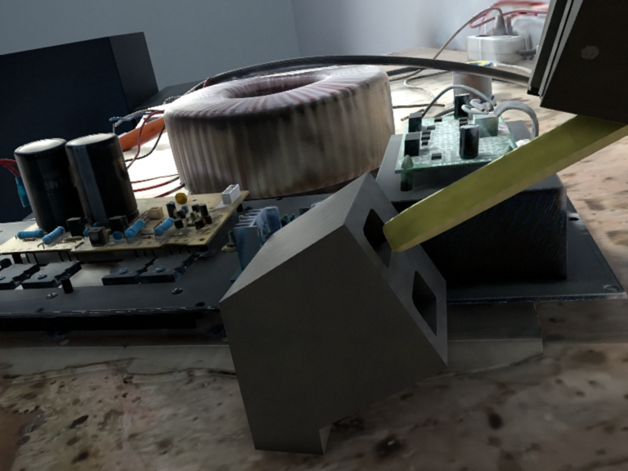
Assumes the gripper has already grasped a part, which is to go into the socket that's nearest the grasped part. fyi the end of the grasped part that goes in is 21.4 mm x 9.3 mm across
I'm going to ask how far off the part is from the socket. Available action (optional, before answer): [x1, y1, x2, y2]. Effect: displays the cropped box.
[308, 50, 628, 370]
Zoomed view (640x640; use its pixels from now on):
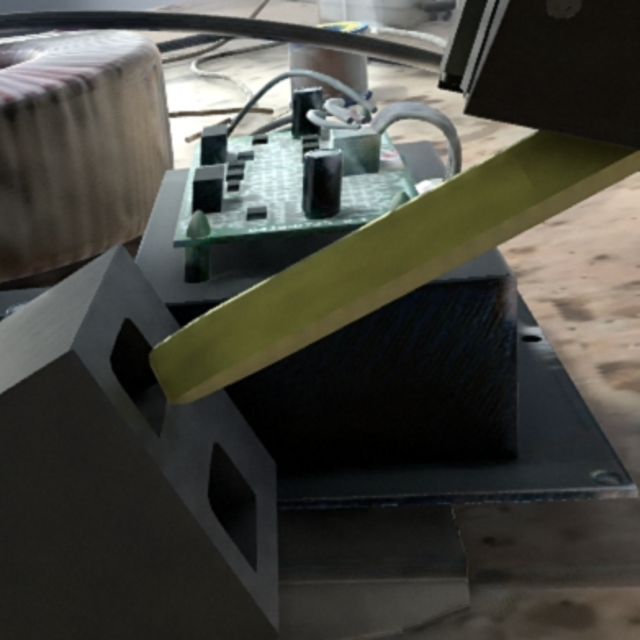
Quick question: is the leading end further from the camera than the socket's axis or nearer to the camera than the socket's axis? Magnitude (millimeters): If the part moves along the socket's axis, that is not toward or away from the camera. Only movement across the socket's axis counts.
1 mm nearer
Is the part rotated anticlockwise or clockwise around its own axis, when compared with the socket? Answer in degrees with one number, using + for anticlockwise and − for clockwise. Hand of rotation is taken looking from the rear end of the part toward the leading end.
-25.0
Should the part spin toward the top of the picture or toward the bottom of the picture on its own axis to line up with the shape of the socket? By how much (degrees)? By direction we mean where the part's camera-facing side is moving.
25.0° down
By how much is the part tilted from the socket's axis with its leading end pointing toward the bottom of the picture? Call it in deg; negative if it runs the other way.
-2.8
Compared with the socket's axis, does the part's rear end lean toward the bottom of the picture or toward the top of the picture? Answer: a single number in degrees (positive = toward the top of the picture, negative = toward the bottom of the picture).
-2.8
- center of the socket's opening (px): (141, 371)
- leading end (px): (165, 379)
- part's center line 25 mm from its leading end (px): (312, 302)
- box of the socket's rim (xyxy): [110, 318, 170, 436]
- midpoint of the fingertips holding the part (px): (556, 93)
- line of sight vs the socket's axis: 74.1°
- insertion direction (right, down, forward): [-0.79, 0.50, 0.37]
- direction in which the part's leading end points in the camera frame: [-0.81, 0.46, 0.35]
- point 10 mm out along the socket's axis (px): (195, 338)
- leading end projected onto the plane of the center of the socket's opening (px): (150, 389)
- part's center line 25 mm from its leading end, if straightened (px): (307, 295)
